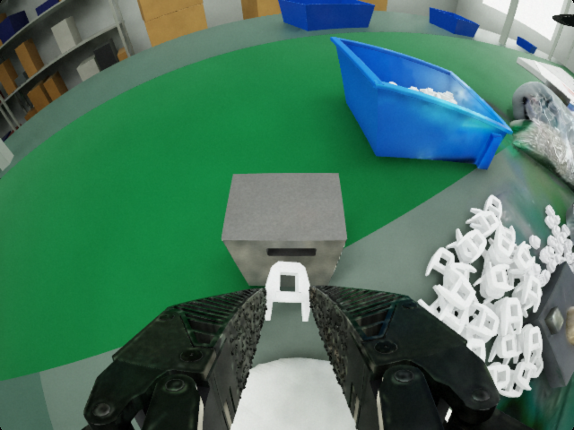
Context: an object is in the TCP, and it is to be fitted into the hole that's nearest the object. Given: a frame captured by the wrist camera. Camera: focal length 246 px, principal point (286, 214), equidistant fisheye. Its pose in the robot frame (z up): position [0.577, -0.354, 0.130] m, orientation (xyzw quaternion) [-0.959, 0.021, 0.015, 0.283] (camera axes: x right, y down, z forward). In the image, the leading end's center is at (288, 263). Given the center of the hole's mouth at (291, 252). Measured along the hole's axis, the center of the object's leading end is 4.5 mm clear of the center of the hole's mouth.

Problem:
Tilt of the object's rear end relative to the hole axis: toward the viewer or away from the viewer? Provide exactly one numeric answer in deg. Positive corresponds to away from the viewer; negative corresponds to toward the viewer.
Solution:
7.2
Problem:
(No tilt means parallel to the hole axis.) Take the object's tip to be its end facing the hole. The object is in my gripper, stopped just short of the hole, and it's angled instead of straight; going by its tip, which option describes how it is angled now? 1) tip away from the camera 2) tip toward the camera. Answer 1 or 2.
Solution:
2
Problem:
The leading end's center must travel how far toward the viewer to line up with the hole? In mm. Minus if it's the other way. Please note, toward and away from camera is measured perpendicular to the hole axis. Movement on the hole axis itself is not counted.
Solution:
3.8
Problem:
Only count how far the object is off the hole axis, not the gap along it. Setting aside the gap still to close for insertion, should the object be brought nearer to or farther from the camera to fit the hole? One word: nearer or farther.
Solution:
nearer
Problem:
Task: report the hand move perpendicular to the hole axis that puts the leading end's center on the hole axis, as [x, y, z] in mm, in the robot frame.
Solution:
[1.7, -0.1, 3.7]
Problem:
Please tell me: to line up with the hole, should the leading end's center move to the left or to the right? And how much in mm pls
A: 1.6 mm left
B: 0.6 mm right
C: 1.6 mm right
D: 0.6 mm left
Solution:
C
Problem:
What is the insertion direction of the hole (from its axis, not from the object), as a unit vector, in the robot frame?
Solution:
[0.05, 1.00, 0.00]
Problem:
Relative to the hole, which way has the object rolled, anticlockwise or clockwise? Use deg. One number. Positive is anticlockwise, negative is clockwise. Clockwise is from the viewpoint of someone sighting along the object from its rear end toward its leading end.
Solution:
-14.7
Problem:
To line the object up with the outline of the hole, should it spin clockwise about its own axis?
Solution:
No
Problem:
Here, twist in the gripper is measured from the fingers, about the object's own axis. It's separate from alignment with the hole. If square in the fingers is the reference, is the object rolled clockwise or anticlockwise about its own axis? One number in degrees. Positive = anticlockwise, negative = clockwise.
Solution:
-13.6
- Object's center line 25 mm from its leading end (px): (287, 311)
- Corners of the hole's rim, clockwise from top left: (265, 248), (316, 248), (315, 256), (267, 255)
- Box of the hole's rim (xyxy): [265, 248, 316, 256]
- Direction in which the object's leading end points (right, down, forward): [0.01, -0.90, 0.43]
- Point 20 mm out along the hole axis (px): (290, 290)
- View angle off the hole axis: 65.9 degrees
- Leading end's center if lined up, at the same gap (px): (291, 260)
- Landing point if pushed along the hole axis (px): (288, 255)
